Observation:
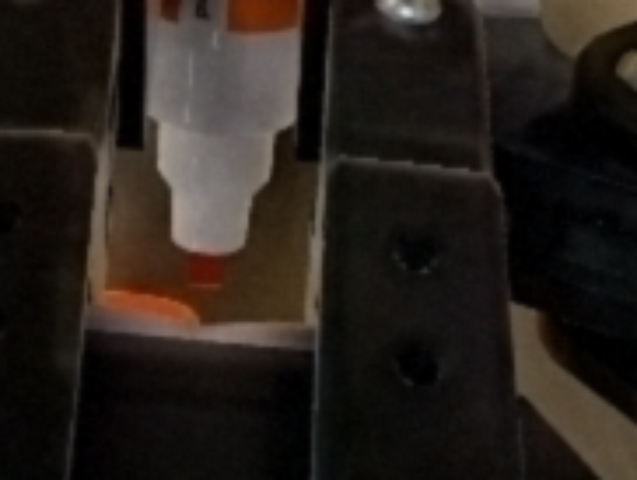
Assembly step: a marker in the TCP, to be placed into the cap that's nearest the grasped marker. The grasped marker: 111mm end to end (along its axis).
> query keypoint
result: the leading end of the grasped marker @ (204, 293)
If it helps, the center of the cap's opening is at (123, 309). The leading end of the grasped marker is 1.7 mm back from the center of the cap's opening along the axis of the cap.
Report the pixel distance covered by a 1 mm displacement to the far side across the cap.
2.4

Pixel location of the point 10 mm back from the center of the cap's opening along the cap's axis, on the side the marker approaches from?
(131, 204)

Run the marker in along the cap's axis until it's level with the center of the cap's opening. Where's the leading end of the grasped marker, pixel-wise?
(202, 311)

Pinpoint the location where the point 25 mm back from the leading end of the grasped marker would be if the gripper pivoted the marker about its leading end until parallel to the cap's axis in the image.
(222, 37)

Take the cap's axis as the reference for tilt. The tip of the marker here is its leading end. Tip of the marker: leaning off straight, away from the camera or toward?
Away

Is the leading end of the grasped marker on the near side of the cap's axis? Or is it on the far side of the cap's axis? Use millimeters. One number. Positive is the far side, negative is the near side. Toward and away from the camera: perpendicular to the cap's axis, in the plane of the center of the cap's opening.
+2

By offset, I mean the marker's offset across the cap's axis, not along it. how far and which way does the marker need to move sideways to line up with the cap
8 mm left

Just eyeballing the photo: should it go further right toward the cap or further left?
It should go further left.
